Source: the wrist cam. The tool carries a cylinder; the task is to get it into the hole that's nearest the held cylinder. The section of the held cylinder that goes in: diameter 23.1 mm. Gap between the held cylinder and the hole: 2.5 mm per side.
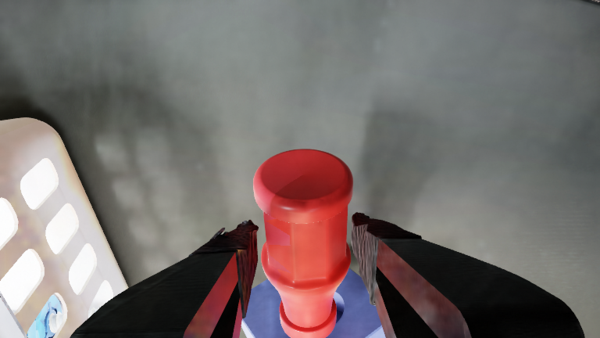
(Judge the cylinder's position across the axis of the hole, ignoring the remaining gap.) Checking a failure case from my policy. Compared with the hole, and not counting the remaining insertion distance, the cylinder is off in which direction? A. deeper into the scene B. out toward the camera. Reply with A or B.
B
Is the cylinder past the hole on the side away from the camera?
No
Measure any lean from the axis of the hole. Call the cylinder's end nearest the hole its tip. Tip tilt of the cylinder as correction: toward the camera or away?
As correction, the tip should be tilted 13° toward the camera.
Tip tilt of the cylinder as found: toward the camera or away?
As found, the tip is tilted 13° away from the camera.
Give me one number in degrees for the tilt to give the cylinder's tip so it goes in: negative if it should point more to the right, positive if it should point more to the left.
-12°
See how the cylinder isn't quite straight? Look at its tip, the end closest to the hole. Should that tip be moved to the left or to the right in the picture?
Right
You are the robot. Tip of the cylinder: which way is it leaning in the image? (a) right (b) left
b
